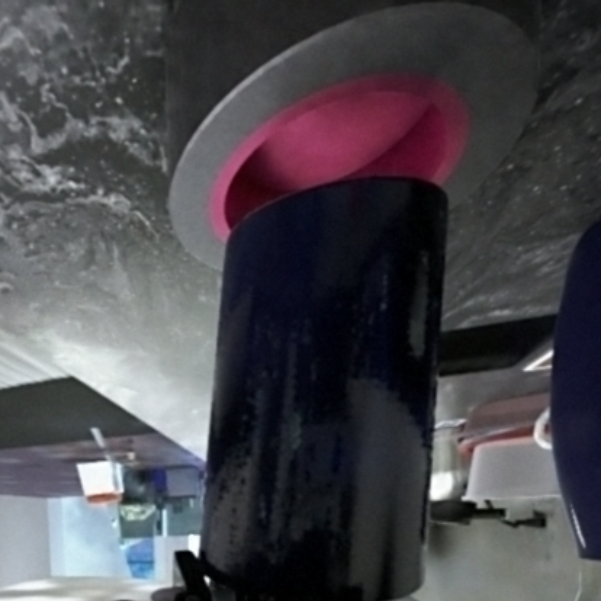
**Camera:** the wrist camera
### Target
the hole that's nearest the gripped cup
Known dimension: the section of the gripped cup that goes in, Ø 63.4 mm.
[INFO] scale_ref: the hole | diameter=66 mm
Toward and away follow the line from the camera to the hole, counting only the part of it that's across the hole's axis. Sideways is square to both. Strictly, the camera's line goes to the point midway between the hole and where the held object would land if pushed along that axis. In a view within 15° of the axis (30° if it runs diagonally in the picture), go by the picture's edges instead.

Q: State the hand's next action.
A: Tilt the gripped cup's tail end 5° right and 12° to the near side, pivoting on its leading end. Move the gripped cup 16.6 mm to the far side. Then guide it straight in.
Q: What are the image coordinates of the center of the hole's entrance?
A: (325, 190)
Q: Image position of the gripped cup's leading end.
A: (327, 225)
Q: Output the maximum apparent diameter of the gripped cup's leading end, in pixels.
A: 228 px
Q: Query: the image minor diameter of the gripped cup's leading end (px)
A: 77 px
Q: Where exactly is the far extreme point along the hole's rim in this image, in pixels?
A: (326, 246)
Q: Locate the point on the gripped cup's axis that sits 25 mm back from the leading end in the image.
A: (320, 319)
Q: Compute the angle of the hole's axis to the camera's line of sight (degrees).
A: 57°
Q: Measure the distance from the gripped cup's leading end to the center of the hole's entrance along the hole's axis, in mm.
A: 20.9 mm
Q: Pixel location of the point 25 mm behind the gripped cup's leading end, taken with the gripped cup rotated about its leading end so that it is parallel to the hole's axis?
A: (328, 312)
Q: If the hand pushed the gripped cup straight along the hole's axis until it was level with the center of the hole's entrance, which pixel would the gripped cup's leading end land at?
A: (327, 151)
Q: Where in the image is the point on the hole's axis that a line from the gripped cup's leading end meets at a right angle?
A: (325, 256)
